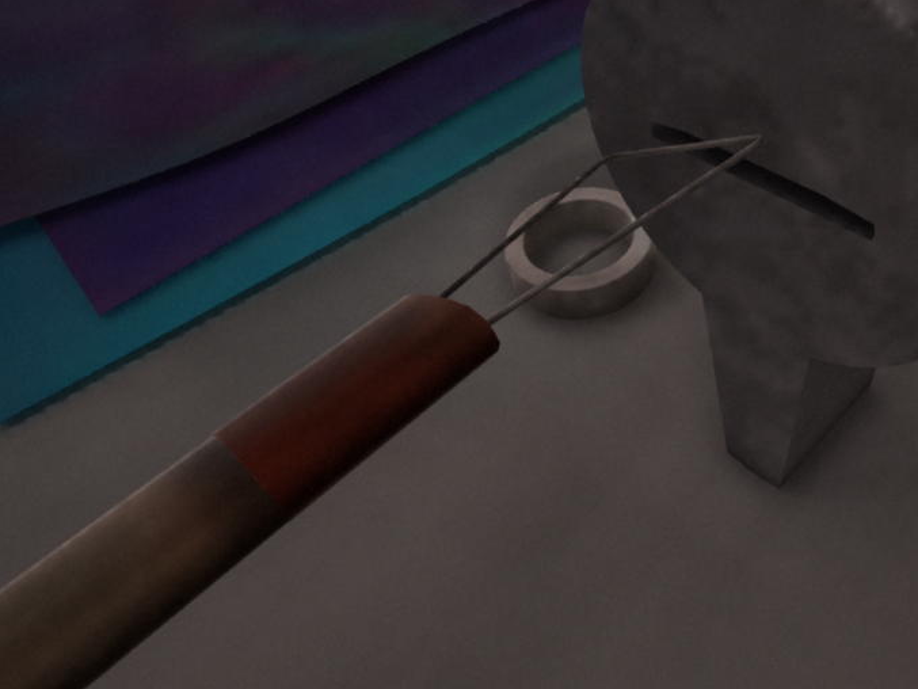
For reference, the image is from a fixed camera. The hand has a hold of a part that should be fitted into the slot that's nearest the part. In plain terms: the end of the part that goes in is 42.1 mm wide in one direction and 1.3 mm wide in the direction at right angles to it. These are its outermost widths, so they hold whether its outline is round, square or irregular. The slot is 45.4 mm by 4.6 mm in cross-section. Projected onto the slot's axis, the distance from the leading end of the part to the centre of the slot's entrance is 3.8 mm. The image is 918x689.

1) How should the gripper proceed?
Roll the part 29.1° clockwise, as seen from its rear end. Shift the part 11 mm toward the bottom of the picture and 6 mm nearer to the camera. Then slide it straight in.
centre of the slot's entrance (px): [753, 173]
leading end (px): [680, 146]
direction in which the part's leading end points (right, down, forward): [0.67, -0.57, 0.47]
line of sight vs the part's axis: 54.0°
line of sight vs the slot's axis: 51.9°
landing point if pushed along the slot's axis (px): [695, 135]
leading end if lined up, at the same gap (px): [738, 186]
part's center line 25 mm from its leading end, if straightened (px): [574, 227]
